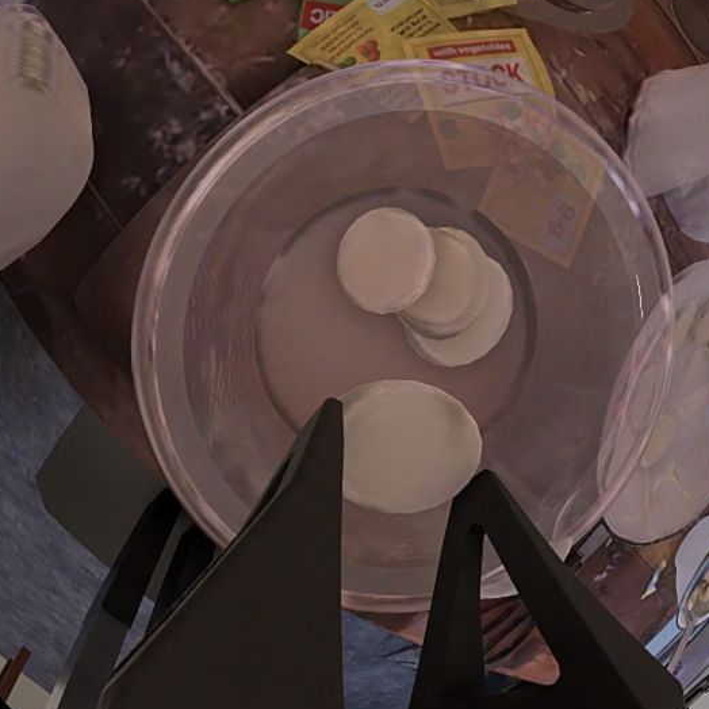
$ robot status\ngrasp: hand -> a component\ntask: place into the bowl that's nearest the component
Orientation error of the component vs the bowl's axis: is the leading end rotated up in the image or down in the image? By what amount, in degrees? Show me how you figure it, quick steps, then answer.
Leading end at [398, 447]
10 mm back along its center line: [406, 464]
If it were straight, that would be at [407, 463]
The difference has a component of 1.1 px down in the image
At about 3.53 px/mm, that's 1.1 / 3.53 = 0.3 mm
Its tail end leans asin(0.3 / 10) = 2° that way, so its leading end points up in the image
=> 2° up
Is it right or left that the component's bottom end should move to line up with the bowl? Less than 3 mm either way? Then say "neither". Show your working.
Leading end at [398, 447], bowl at [464, 374]
Gap along the axis ≈ 2.4 mm
Pushed straight in, it lands at [396, 443]
Its miss has a component of 67.8 px left
Scale that way ≈ 3.55 px/mm
Offset = 67.8 / 3.55 = 19.1 mm
=> Right
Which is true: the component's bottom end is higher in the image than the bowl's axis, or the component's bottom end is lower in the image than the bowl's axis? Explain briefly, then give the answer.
Leading end at [398, 447], bowl at [464, 374]
Gap along the axis ≈ 2.4 mm
Pushed straight in, it lands at [396, 443]
Its miss has a component of 62.4 px down in the image
Scale that way ≈ 3.43 px/mm
Offset = 62.4 / 3.43 = 18.2 mm
=> Lower
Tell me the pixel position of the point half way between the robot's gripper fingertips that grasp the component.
[405, 451]
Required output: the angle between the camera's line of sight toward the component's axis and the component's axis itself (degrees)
29
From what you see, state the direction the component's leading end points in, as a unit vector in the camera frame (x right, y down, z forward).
[-0.25, -0.09, 0.96]
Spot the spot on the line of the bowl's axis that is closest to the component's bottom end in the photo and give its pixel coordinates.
[467, 376]
